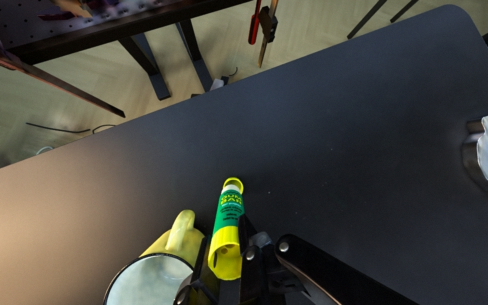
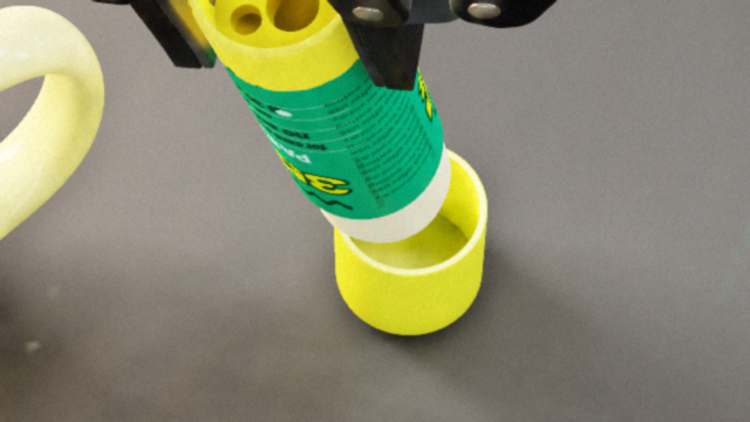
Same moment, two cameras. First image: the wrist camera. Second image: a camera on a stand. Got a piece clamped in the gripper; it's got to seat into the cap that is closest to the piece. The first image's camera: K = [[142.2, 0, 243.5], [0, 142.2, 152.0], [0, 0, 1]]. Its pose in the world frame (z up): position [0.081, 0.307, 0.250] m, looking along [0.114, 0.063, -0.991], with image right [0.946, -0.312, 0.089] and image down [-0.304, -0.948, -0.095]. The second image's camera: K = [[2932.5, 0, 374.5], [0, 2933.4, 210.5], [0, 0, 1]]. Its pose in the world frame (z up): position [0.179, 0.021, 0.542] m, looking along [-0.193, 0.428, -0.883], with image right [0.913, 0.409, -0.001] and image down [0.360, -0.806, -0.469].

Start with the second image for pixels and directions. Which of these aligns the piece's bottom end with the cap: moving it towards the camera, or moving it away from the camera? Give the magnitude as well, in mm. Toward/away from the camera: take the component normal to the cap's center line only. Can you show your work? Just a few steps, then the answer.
Leading end at (385, 183), cap at (410, 207)
Gap along the axis ≈ 11.2 mm
Pushed straight in, it lands at (385, 210)
Its miss has a component of 3.4 px towards the camera
Scale that way ≈ 4.45 px/mm
Offset = 3.4 / 4.45 = 0.8 mm
Answer: Away, 0.8 mm
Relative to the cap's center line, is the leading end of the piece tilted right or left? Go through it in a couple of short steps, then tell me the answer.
Leading end at (385, 183)
50 mm back along its center line: (340, 96)
If it were straight, that would be at (386, 50)
The difference has a component of 45.4 px left
At about 5.57 px/mm, that's 45.4 / 5.57 = 8.2 mm
Its back end leans asin(8.2 / 50) = 9° that way, so its leading end points right
Answer: Right
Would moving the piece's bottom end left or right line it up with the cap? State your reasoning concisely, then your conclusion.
Leading end at (385, 183), cap at (410, 207)
Gap along the axis ≈ 11.2 mm
Pushed straight in, it lands at (385, 210)
Its miss has a component of 24.4 px left
Scale that way ≈ 5.04 px/mm
Offset = 24.4 / 5.04 = 4.8 mm
Answer: Right
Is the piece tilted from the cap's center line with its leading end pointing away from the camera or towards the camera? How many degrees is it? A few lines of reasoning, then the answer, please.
Leading end at (385, 183)
50 mm back along its center line: (340, 96)
If it were straight, that would be at (386, 50)
The difference has a component of 42.4 px towards the camera
At about 4.8 px/mm, that's 42.4 / 4.8 = 8.8 mm
Its back end leans asin(8.8 / 50) = 10° that way, so its leading end points away from the camera
Answer: Away, 10 deg
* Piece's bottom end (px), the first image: (231, 192)
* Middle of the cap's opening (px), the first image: (233, 188)
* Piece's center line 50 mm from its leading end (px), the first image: (230, 212)
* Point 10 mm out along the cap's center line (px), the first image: (233, 189)
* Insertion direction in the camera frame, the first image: [-0.09, 0.09, 0.99]
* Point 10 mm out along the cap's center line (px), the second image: (410, 183)
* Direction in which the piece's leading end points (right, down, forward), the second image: [0.17, 0.30, 0.94]
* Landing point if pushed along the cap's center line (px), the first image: (231, 191)
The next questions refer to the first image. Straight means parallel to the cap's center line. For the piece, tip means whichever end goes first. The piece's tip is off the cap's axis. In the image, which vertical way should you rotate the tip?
Down
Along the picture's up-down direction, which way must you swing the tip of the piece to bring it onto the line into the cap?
Downward
